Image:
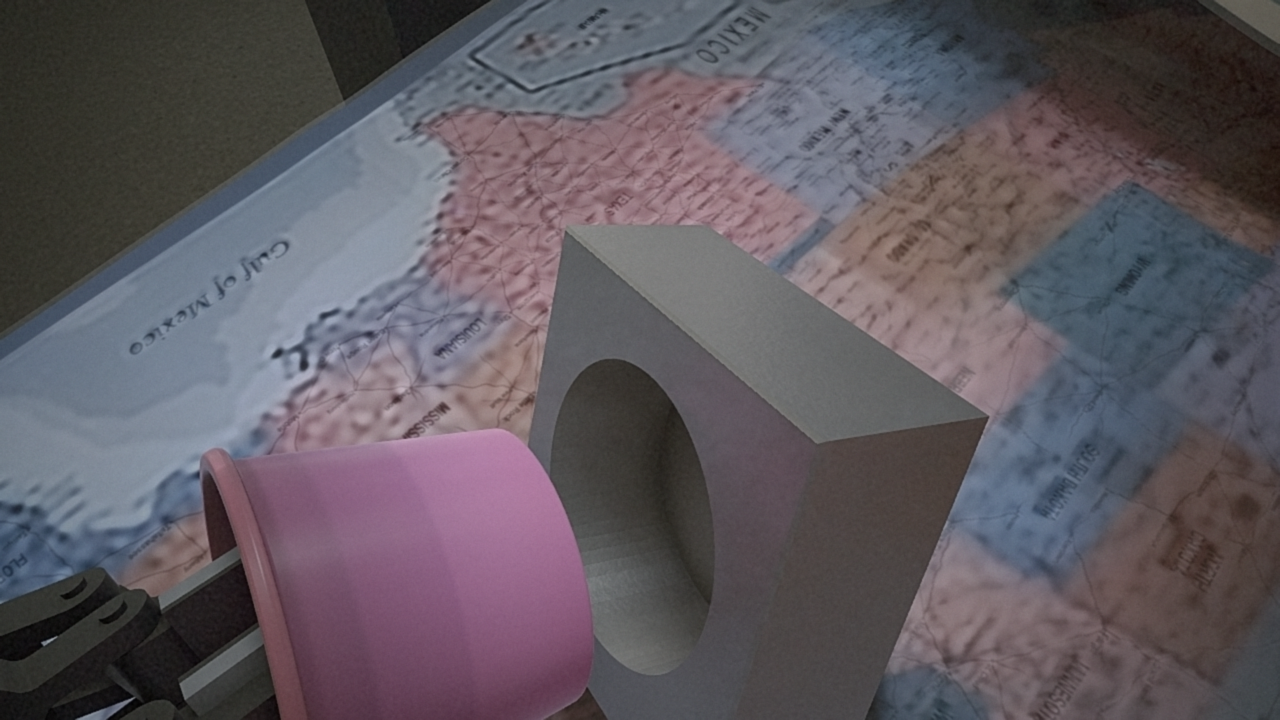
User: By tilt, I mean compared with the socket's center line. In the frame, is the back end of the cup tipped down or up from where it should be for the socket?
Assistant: down
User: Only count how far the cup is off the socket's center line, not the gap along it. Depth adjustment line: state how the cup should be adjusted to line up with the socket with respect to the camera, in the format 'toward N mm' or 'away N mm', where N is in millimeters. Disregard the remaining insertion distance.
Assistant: toward 2.5 mm
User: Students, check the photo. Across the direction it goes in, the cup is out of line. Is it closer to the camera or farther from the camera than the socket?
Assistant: Farther
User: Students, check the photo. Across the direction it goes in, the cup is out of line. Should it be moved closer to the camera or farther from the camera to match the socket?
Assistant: Closer
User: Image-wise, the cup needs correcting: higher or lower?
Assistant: Higher
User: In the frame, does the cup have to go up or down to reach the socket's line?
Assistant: It has to go up in the frame.
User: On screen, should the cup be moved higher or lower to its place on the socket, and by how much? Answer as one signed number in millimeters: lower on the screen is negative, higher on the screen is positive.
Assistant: +6.2 mm
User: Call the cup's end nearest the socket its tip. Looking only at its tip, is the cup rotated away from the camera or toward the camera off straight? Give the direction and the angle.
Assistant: Toward the camera, 3.6°
